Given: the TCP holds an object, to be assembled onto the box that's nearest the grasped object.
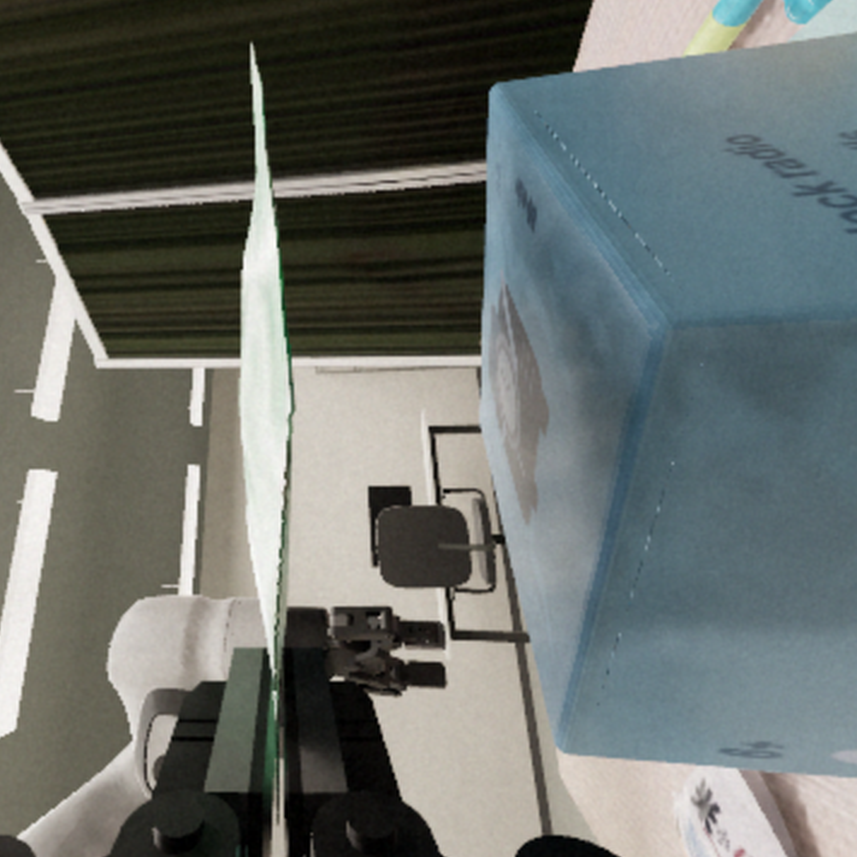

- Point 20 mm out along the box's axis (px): (394, 404)
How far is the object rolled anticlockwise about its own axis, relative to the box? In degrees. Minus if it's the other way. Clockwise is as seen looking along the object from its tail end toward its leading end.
-0.8
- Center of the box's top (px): (517, 400)
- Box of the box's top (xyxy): [477, 80, 656, 758]
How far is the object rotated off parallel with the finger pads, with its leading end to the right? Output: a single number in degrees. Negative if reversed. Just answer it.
87.2
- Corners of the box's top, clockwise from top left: (485, 80), (656, 335), (553, 758), (477, 419)
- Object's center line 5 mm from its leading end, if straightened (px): (255, 407)
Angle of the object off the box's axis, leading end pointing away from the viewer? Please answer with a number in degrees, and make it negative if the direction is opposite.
13.7
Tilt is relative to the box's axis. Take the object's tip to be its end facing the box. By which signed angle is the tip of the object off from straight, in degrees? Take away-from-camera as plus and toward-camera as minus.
+13.7°
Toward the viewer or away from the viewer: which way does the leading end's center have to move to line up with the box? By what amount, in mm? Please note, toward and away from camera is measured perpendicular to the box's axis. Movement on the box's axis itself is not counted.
Toward, 0.9 mm
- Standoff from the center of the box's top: 39.8 mm
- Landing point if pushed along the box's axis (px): (516, 398)
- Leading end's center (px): (282, 406)
